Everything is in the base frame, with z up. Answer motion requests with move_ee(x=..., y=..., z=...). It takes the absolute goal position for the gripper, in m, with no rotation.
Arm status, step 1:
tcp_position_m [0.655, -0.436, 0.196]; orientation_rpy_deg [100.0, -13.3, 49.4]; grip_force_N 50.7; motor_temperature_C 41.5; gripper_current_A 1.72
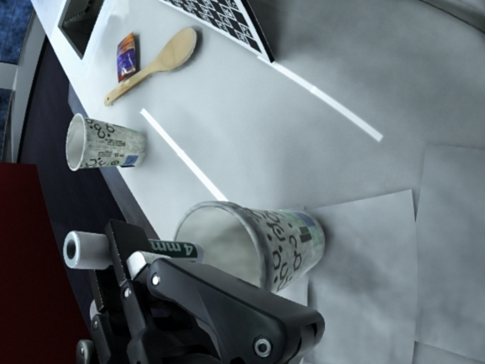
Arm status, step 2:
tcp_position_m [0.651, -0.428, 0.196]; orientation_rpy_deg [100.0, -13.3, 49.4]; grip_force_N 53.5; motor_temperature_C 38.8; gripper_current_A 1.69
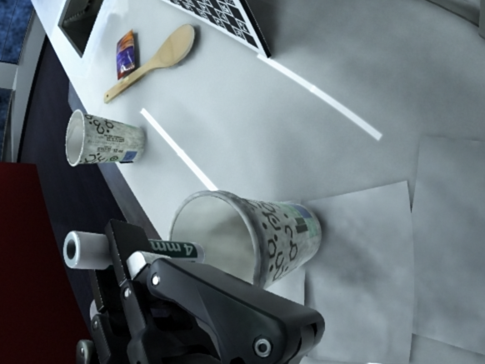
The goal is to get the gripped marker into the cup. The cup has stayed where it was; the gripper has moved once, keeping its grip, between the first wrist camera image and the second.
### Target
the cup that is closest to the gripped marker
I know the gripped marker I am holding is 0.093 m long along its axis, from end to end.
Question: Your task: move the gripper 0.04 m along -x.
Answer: move_ee(x=0.611, y=-0.428, z=0.196)
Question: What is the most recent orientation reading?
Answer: [100.0, -13.3, 49.4]
